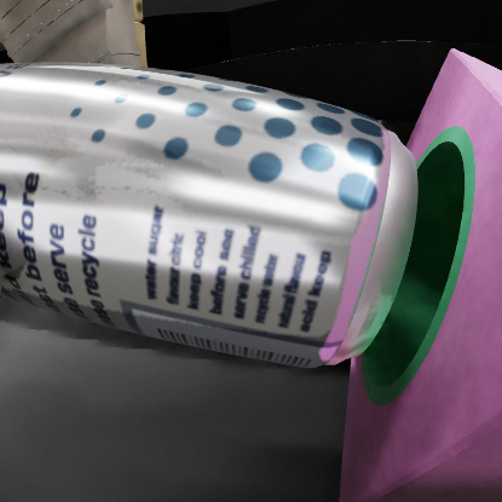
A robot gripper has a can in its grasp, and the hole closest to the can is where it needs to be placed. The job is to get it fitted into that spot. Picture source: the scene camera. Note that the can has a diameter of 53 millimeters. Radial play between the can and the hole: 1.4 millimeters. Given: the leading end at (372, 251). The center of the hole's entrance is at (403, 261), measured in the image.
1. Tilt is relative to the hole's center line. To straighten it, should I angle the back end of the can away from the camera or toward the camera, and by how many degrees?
Away from the camera, 5.9 degrees

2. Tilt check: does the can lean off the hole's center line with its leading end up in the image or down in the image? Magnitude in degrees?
1.3° up

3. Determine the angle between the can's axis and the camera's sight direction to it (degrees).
75.0

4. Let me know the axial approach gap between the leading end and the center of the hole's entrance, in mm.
7.4

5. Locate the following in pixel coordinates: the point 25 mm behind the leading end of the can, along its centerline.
(257, 223)

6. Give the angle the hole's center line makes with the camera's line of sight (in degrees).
75.7

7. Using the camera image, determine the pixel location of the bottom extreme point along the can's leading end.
(346, 352)

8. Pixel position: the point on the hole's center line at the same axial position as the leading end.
(372, 252)

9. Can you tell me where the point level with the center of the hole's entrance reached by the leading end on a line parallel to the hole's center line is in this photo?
(405, 260)
